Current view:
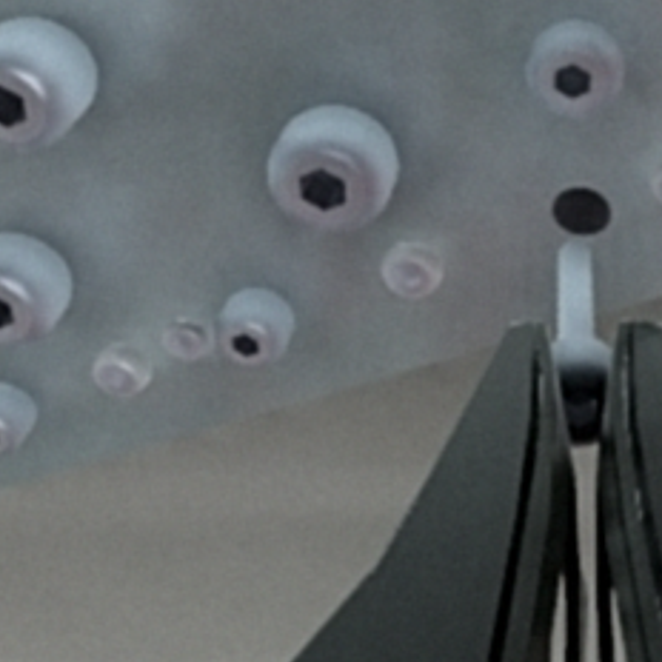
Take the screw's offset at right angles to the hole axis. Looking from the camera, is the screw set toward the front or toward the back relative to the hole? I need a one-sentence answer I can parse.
It is set toward the back.

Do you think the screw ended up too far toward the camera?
No

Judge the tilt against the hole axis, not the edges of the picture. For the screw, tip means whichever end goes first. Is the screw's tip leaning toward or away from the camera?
It's leaning away from the camera.

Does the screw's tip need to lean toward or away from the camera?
It needs to lean toward the camera.

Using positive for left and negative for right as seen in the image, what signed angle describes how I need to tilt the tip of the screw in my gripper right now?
-6°
